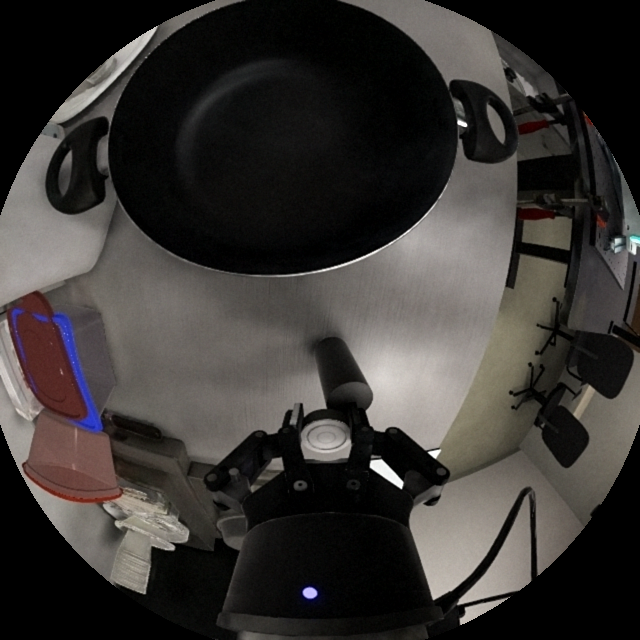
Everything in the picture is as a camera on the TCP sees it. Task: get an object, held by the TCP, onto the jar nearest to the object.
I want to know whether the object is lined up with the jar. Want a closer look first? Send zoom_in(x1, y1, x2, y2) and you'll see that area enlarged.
zoom_in(240, 330, 390, 480)
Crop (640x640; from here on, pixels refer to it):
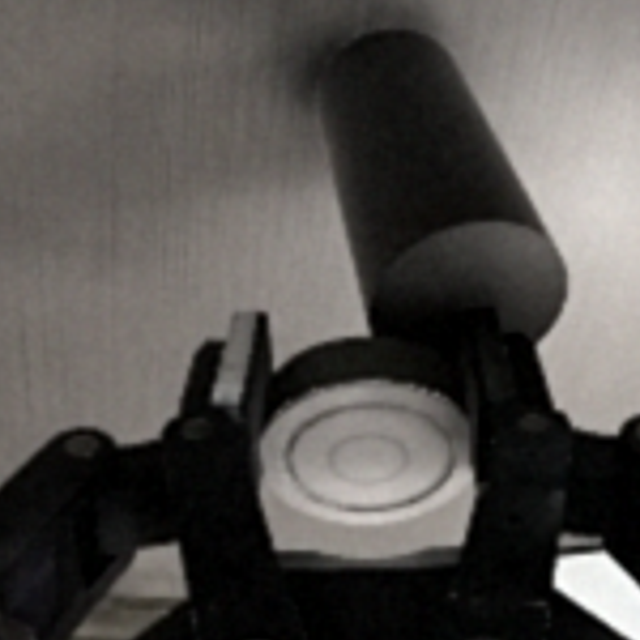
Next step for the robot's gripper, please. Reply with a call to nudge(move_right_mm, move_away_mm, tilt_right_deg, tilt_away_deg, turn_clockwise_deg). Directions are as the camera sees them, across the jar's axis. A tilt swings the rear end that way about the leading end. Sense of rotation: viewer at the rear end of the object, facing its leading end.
nudge(24.9, -10.2, 7, 1, 0)
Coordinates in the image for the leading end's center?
(366, 410)
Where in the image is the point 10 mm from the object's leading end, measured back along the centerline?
(368, 449)
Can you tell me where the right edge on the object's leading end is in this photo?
(471, 390)
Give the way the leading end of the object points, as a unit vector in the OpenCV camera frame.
[-0.01, -0.36, 0.93]
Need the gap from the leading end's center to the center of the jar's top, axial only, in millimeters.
9.9 mm
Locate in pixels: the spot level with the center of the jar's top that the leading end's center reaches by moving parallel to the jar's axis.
(359, 376)
